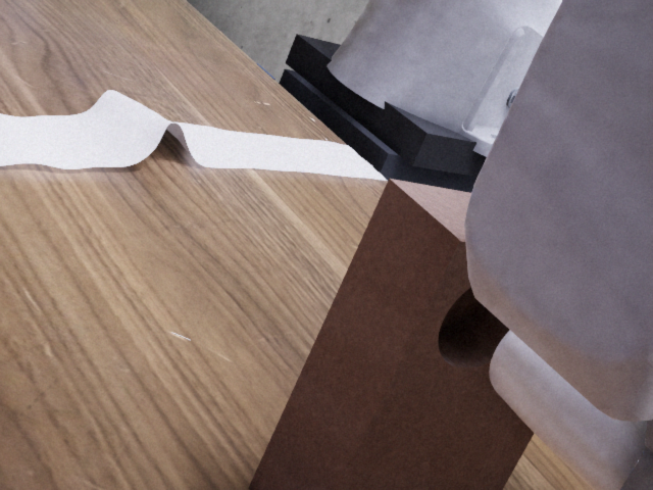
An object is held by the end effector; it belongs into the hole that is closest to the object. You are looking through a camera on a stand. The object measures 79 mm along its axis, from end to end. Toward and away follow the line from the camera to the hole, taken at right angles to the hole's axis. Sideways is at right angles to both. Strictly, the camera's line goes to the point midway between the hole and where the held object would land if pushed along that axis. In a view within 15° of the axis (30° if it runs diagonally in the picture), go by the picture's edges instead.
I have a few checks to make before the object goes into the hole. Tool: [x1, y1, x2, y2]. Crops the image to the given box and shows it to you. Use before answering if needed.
[363, 200, 653, 490]
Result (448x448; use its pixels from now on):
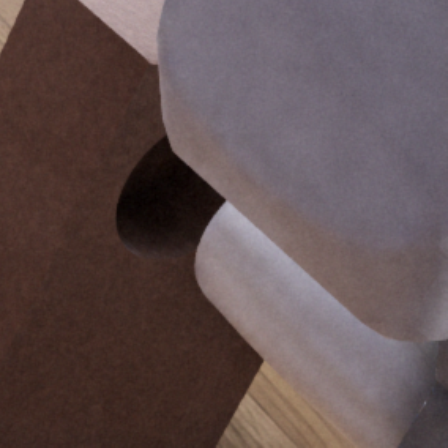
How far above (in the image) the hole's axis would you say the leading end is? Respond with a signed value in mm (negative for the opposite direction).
3
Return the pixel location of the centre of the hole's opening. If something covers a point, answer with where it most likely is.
(193, 187)
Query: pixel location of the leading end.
(268, 231)
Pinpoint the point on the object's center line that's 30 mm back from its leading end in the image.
(394, 349)
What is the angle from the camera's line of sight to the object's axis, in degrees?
57°
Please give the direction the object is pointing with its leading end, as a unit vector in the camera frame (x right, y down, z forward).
[-0.49, -0.52, 0.70]
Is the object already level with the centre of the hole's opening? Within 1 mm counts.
no
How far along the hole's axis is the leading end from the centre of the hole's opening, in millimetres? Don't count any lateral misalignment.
18 mm
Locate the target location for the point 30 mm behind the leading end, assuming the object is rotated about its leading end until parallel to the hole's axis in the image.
(395, 347)
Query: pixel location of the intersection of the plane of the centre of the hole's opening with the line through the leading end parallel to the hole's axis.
(202, 170)
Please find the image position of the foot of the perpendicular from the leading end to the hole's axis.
(259, 248)
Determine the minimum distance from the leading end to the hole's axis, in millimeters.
3 mm
